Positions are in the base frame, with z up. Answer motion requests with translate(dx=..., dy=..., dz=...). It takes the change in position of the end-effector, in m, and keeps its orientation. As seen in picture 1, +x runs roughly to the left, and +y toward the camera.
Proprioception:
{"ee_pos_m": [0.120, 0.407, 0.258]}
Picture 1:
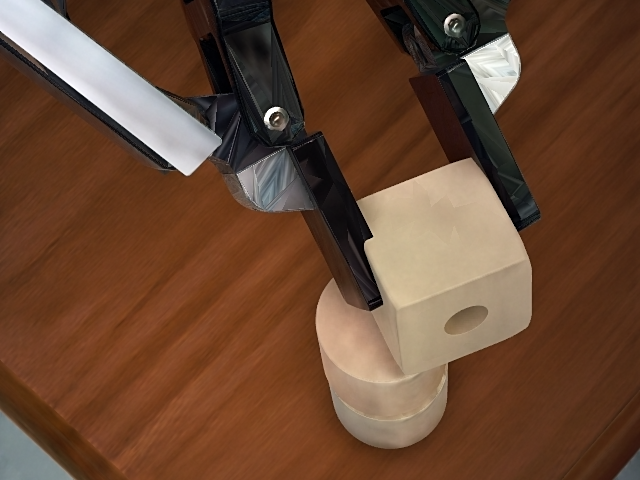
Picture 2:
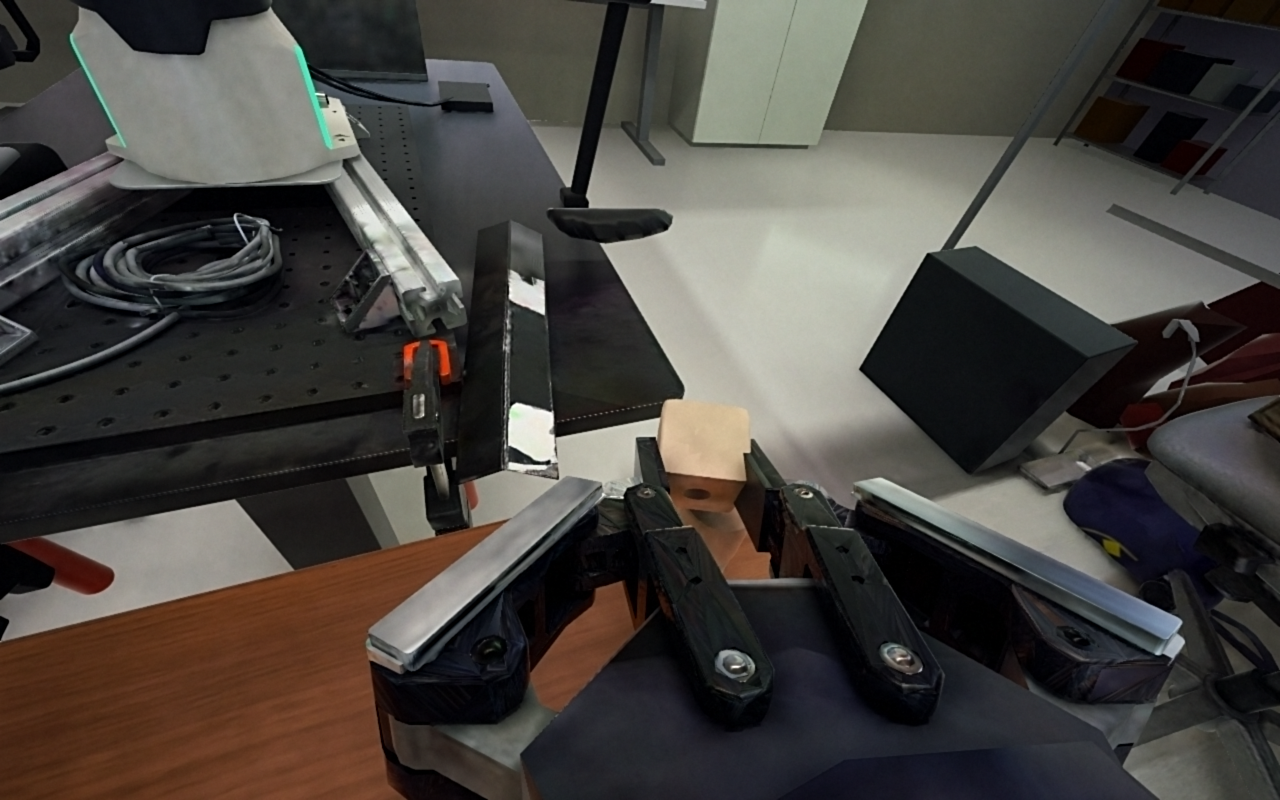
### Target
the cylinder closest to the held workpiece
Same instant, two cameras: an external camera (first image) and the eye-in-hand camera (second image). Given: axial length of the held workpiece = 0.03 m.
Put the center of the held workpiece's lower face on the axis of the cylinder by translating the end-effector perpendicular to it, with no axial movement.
translate(dx=0.013, dy=0.002, dz=0.000)

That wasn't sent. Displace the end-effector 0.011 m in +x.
translate(dx=0.011, dy=0.000, dz=0.000)
